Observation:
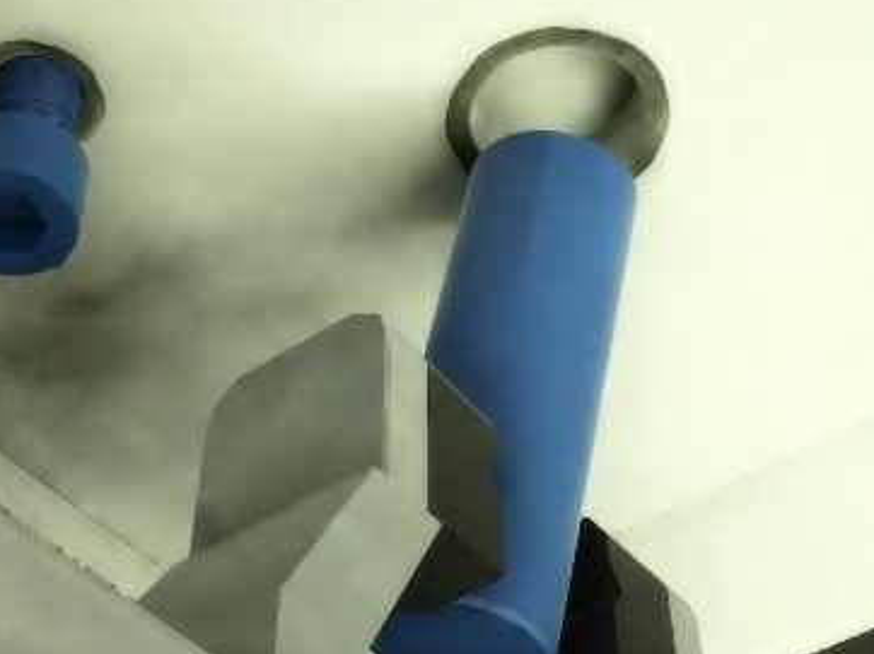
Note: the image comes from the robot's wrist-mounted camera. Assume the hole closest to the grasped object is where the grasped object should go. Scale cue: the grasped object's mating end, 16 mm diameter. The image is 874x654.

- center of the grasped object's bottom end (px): (555, 185)
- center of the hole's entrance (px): (558, 120)
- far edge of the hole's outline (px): (565, 189)
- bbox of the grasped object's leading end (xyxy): [472, 126, 639, 241]
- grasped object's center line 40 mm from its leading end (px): (477, 549)
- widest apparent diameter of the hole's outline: 178 px
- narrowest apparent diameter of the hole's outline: 142 px
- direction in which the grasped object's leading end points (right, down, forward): [0.18, -0.77, 0.61]
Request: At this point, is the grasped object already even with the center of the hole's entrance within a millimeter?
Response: no
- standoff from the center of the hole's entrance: 5.7 mm
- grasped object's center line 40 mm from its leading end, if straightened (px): (586, 508)
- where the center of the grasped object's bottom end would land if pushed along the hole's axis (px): (551, 149)
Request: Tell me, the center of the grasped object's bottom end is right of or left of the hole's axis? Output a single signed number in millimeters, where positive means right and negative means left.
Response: -0.9
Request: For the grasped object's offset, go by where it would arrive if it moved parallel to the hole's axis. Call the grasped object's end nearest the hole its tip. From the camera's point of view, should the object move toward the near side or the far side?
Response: Toward the near side.
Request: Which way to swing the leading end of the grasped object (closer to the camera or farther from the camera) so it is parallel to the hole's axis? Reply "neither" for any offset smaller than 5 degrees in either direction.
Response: farther
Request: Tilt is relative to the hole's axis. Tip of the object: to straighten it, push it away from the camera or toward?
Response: Away
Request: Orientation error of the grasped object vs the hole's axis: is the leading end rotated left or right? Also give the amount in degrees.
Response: right, 13 degrees
